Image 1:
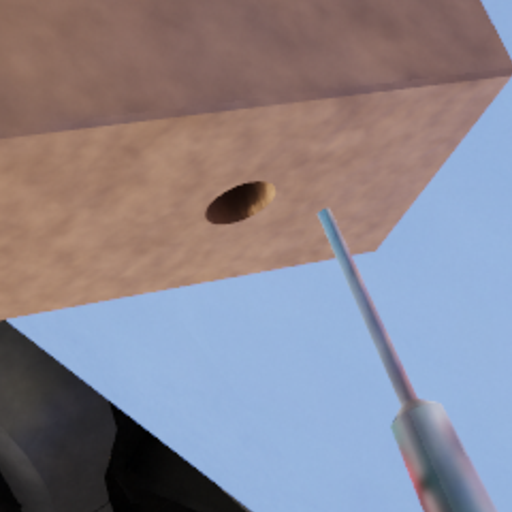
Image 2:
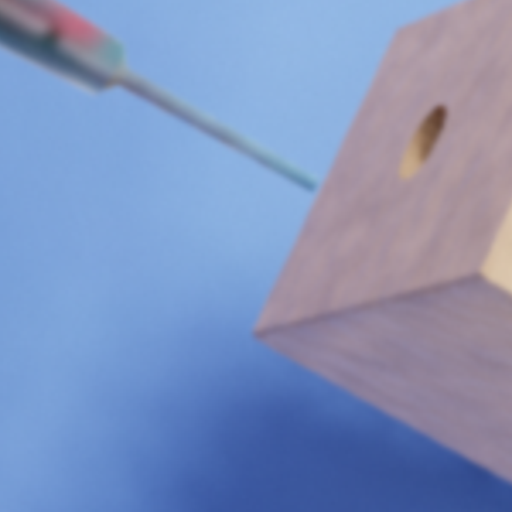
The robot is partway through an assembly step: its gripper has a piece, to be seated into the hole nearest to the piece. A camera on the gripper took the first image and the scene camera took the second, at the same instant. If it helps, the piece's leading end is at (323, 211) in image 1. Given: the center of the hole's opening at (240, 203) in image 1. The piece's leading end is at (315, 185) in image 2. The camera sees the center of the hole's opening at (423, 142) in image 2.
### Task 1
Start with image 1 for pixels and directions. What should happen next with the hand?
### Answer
Move the piece 6.3 mm left and 4.1 mm away from the camera. Then guide it straight in.
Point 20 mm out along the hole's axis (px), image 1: (323, 406)
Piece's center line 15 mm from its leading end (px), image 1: (394, 368)
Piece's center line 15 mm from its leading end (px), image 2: (155, 95)
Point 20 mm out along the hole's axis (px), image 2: (214, 17)
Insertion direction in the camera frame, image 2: [0.80, 0.47, 0.36]
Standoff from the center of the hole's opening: 5.6 mm
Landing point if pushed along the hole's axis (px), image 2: (373, 219)
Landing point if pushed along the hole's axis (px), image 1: (299, 156)
